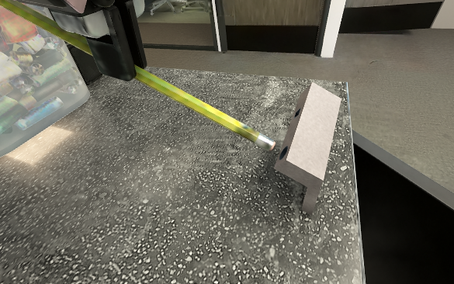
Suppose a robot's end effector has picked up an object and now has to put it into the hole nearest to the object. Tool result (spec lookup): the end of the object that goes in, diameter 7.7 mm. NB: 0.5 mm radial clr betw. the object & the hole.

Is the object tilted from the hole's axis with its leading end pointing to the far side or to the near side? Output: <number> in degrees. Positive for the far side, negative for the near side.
-1
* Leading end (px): (273, 146)
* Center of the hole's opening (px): (283, 152)
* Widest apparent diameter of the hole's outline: 14 px
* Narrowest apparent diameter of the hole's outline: 4 px
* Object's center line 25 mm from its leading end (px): (237, 126)
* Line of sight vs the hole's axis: 74°
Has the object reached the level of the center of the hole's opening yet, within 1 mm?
No
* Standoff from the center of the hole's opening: 8.4 mm
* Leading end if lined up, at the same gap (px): (271, 146)
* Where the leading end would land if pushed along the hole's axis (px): (285, 152)
